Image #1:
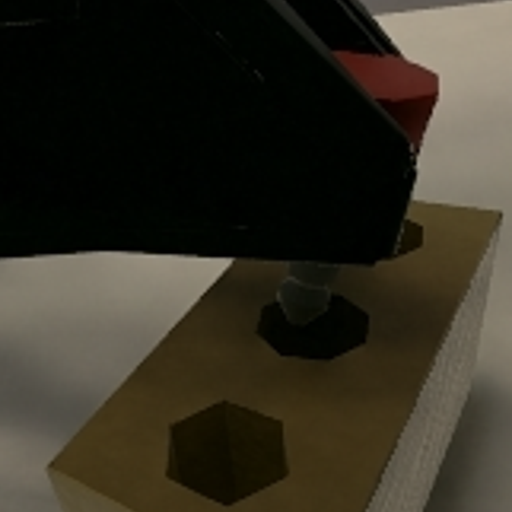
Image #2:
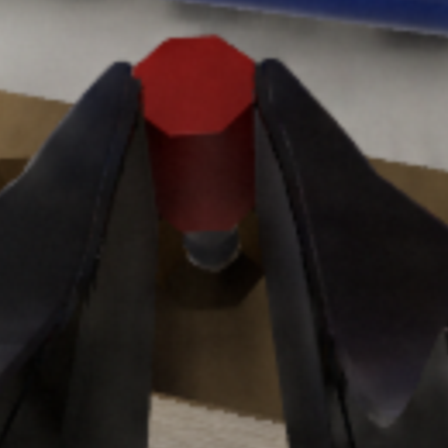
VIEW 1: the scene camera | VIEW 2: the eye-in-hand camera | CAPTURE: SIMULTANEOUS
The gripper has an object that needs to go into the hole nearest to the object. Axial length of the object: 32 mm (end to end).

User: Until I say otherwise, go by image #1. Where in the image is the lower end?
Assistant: (296, 320)

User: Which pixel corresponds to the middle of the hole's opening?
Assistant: (311, 323)

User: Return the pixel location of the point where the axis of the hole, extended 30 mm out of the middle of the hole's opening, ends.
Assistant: (308, 89)

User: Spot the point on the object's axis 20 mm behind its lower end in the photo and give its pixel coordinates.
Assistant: (338, 180)

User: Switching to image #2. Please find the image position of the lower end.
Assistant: (214, 262)

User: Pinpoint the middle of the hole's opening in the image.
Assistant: (208, 250)

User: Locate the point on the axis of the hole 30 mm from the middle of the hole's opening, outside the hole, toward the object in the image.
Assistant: (190, 144)

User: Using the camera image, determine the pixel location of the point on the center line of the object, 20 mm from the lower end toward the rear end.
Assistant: (201, 154)

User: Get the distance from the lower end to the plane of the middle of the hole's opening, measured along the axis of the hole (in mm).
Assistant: 0.8 mm

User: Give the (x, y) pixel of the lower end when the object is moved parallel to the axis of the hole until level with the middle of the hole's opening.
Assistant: (215, 265)

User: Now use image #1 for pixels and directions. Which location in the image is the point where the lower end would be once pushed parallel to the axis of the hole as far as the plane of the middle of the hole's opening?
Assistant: (296, 325)

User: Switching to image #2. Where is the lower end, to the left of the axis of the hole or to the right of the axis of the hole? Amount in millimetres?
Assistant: Right, 0.4 mm

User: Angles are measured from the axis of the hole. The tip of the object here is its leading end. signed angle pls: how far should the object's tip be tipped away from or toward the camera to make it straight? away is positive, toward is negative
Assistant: +13°

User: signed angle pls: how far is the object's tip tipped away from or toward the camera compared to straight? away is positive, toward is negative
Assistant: -13°

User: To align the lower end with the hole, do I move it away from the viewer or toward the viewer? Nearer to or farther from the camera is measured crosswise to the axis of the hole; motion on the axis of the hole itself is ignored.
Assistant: Away

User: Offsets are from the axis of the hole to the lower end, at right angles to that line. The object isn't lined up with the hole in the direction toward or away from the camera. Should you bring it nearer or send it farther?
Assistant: Farther
